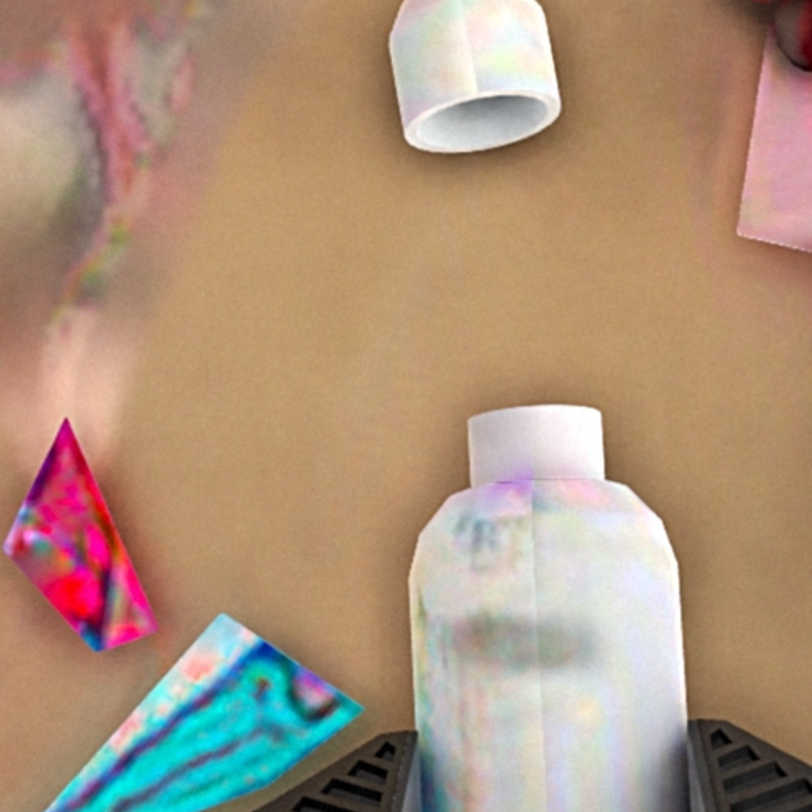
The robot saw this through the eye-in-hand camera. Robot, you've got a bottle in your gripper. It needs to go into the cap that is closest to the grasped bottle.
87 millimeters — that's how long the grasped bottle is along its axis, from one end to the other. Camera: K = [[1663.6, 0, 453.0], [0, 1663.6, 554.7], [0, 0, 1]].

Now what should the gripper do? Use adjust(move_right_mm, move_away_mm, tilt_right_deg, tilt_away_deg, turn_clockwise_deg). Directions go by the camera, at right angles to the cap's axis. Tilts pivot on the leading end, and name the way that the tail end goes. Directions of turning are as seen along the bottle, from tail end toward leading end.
adjust(0.1, 9.8, 7, 0, 0)
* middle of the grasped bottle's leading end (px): (533, 418)
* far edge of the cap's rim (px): (486, 144)
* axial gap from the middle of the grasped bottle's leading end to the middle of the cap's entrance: 39.9 mm
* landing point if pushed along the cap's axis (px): (476, 93)
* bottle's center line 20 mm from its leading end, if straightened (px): (563, 586)
